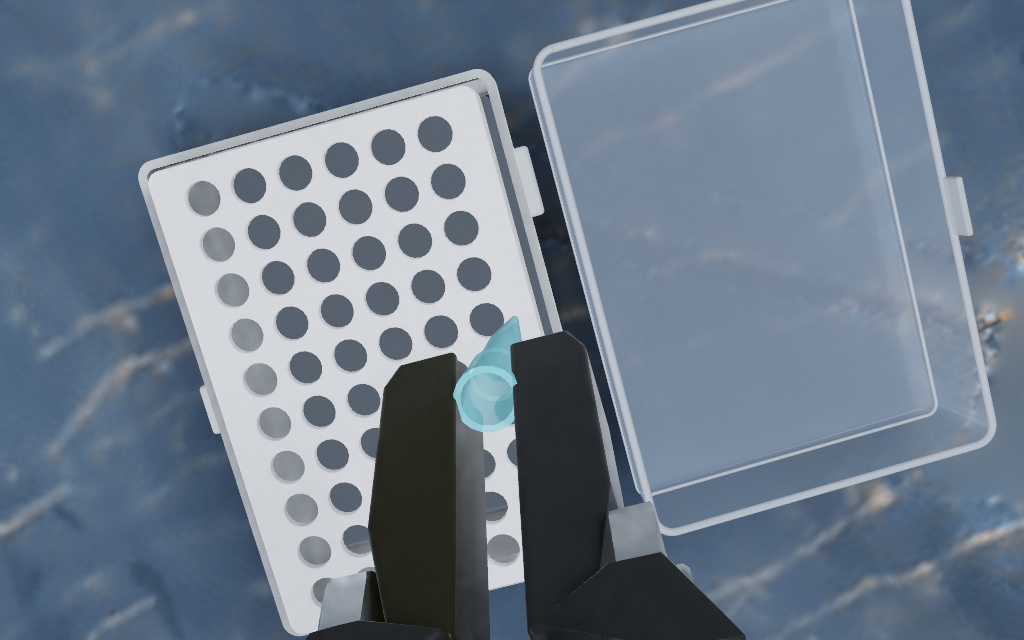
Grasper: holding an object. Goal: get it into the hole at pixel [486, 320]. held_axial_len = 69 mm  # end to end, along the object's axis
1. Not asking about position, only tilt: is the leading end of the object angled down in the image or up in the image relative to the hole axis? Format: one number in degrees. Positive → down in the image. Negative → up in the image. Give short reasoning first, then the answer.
Leading end at (514, 319)
50 mm back along its center line: (496, 369)
If it were straight, that would be at (505, 372)
The difference has a component of 2.9 px up in the image
At about 6.33 px/mm, that's 2.9 / 6.33 = 0.5 mm
Its back end leans asin(0.5 / 50) = 1° that way, so its leading end points down in the image
Answer: 1
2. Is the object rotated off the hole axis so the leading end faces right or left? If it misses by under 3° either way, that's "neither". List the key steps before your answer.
Leading end at (514, 319)
50 mm back along its center line: (496, 369)
If it were straight, that would be at (505, 372)
The difference has a component of 8.2 px left
At about 6.46 px/mm, that's 8.2 / 6.46 = 1.3 mm
Its back end leans asin(1.3 / 50) = 1° that way, so its leading end points right
Answer: neither
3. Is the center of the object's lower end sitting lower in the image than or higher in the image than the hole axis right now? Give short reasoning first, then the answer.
Leading end at (514, 319), hole at (486, 320)
Gap along the axis ≈ 18.9 mm
Pushed straight in, it lands at (517, 305)
Its miss has a component of 15.0 px up in the image
Scale that way ≈ 4.47 px/mm
Offset = 15.0 / 4.47 = 3.4 mm
Answer: higher
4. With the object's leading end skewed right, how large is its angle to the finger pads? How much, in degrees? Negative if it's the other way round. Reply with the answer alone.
0
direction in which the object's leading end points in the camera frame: [0.06, -0.15, 0.99]
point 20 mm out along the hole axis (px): (480, 336)
